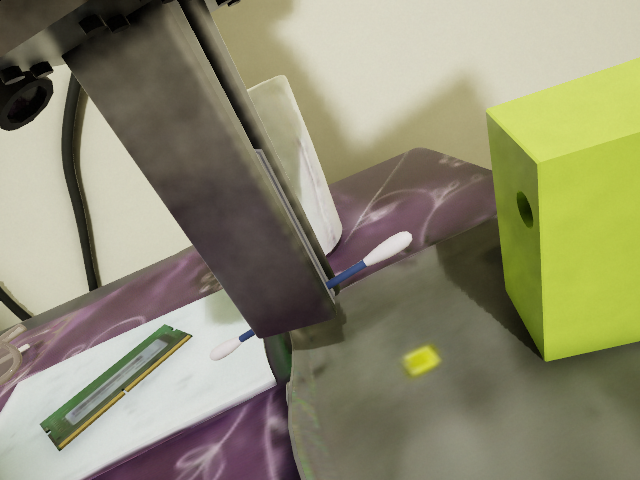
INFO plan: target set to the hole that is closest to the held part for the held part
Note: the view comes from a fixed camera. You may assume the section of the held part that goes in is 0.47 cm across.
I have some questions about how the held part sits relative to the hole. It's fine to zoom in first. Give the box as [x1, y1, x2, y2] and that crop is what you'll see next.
[270, 70, 600, 400]
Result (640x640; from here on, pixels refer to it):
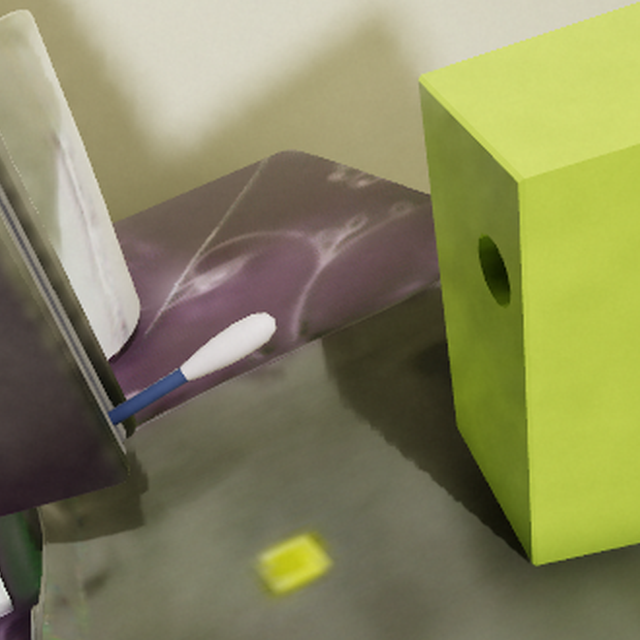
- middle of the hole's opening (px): (493, 270)
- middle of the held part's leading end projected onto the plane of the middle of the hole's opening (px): (491, 256)
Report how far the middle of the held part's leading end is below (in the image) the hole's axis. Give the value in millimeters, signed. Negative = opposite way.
-1.9
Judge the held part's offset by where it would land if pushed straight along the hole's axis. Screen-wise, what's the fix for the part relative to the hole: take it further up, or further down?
Take it further down on the screen.
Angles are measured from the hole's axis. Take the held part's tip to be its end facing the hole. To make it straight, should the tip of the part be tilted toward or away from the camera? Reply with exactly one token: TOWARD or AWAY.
AWAY
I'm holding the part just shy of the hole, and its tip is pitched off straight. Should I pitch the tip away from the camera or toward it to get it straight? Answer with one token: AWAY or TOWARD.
AWAY
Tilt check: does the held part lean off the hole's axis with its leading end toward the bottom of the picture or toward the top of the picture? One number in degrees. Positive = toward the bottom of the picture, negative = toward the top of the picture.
-15
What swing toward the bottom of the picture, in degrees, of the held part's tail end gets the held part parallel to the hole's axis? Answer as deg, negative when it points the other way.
-15
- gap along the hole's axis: 28.7 mm
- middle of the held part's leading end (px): (274, 318)
